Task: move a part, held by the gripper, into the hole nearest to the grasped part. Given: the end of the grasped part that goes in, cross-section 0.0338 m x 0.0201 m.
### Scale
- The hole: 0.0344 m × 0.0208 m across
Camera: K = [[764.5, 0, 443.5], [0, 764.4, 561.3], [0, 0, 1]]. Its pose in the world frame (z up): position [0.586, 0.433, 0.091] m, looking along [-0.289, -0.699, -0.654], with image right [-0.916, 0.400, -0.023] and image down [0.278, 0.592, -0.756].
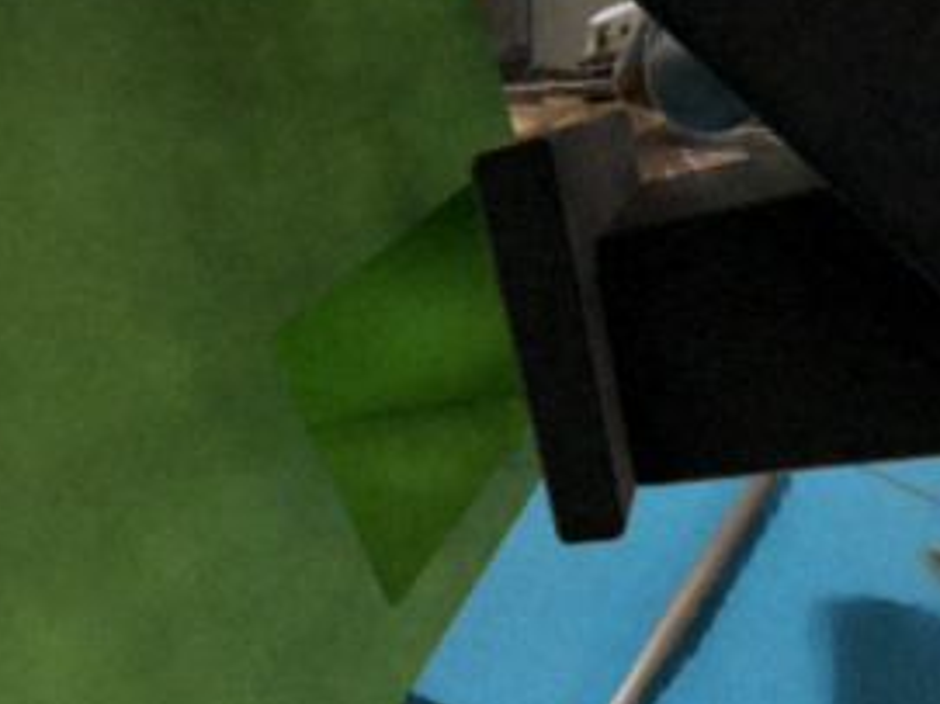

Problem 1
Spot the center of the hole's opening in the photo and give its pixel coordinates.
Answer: [447, 365]
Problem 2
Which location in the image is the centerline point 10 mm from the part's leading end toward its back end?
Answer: [737, 255]
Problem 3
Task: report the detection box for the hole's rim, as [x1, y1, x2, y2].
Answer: [256, 169, 552, 613]
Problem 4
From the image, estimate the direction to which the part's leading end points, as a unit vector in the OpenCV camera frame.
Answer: [-0.91, 0.08, 0.41]
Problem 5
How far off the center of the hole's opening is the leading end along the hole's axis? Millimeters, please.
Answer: 11.7 mm
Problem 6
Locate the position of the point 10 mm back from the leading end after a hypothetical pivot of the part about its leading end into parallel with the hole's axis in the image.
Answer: [734, 257]
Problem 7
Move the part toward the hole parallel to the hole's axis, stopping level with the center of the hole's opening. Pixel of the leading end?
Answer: [423, 326]
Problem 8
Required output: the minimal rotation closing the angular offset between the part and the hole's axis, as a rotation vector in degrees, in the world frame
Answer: [-1, 3, -7]
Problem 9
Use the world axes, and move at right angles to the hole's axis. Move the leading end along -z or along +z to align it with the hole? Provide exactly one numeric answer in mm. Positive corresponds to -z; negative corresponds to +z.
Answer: 3.4
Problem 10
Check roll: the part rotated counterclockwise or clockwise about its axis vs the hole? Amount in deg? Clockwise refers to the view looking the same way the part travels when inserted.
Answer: 7° clockwise
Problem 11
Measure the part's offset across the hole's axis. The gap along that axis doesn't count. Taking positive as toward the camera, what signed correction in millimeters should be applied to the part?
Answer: -2.4 mm
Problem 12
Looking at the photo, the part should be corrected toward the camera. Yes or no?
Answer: No
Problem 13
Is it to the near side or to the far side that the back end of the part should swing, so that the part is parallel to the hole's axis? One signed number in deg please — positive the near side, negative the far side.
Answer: 8
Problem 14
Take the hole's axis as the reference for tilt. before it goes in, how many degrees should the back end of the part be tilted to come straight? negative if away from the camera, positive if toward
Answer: +8°
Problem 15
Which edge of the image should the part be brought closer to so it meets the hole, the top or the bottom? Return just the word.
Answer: bottom
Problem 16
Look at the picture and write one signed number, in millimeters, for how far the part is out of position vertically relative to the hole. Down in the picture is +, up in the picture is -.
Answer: -3.1 mm
